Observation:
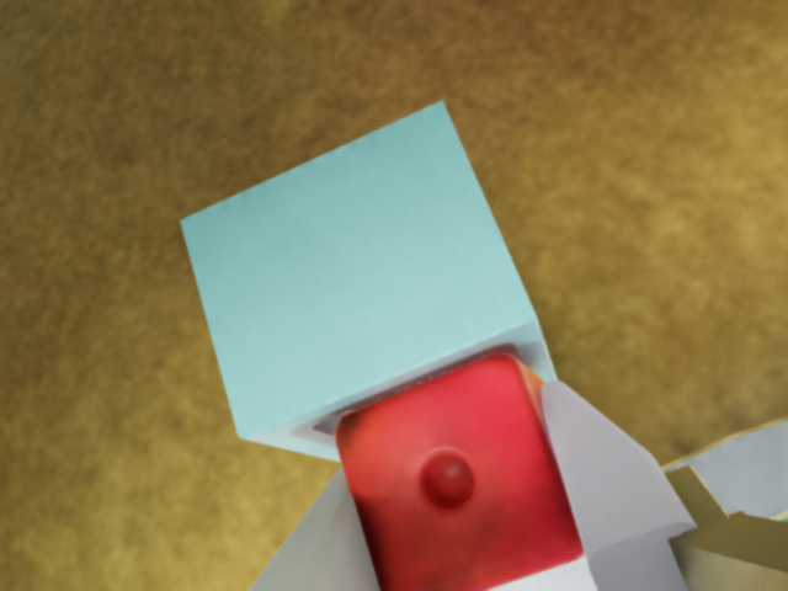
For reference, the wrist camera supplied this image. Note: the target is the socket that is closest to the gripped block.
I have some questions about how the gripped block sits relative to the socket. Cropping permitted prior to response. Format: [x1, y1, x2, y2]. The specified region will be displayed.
[250, 181, 660, 591]
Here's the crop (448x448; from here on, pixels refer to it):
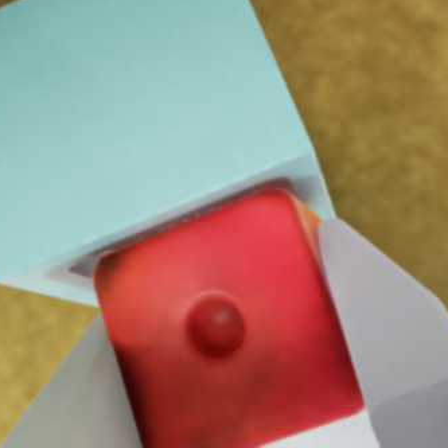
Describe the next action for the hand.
Roll the gripped block 6 degrees clockwise, as seen from its back end. Move the gripped block 4 mm left and 5 mm away from the camera. Then slide it straight in.
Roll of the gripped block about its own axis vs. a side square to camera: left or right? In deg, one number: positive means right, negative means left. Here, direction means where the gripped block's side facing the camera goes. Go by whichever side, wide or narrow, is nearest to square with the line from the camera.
-14
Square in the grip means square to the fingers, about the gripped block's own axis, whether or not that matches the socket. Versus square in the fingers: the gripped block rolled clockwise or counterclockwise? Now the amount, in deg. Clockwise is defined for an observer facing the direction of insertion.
counterclockwise, 5 degrees
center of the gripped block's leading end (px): (209, 233)
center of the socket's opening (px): (187, 244)
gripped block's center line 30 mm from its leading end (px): (272, 413)
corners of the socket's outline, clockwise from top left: (62, 269), (267, 185), (291, 223), (125, 290)
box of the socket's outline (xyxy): [62, 185, 291, 290]
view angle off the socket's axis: 78 degrees
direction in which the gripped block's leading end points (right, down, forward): [-0.30, -0.89, 0.35]
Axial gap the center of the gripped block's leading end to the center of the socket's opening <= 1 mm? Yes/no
yes
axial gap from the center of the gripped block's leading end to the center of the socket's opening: 1 mm
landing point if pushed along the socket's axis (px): (208, 230)
